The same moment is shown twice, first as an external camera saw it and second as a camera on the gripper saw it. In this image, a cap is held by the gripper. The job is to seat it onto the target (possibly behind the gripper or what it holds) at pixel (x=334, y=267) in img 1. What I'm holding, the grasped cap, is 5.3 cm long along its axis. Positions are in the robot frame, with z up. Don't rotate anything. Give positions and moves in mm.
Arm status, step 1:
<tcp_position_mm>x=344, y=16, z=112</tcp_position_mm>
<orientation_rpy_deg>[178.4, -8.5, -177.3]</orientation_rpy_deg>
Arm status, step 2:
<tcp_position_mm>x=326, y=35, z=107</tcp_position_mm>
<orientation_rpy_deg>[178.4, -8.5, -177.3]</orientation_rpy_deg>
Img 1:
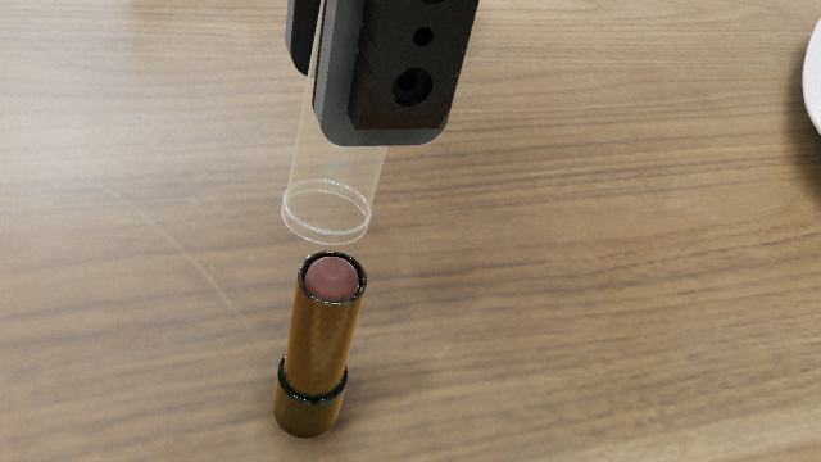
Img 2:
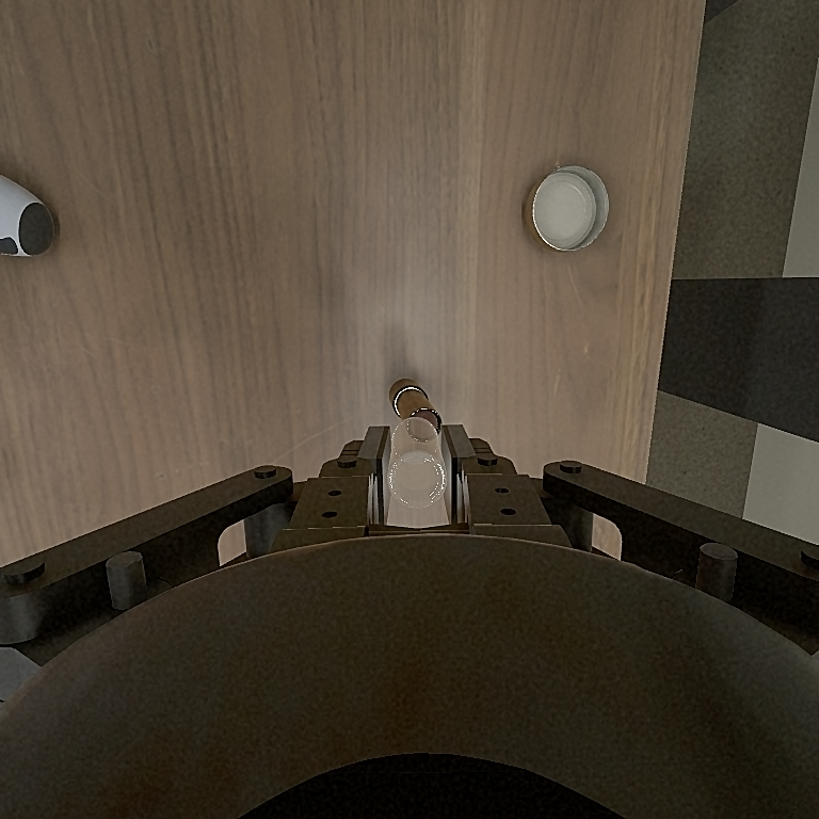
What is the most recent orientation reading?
[178.4, -8.5, -177.3]
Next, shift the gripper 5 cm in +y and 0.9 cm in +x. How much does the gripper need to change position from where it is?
x=9, y=50, z=0
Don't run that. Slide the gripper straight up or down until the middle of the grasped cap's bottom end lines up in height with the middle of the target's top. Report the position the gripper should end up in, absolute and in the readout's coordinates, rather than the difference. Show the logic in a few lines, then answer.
Now at x=326, y=35, z=107
Move by x=0, y=0, z=-9
x: 326 + 0 = 326
y: 35 + 0 = 35
z: 107 - 9 = 98
=> x=326, y=35, z=98
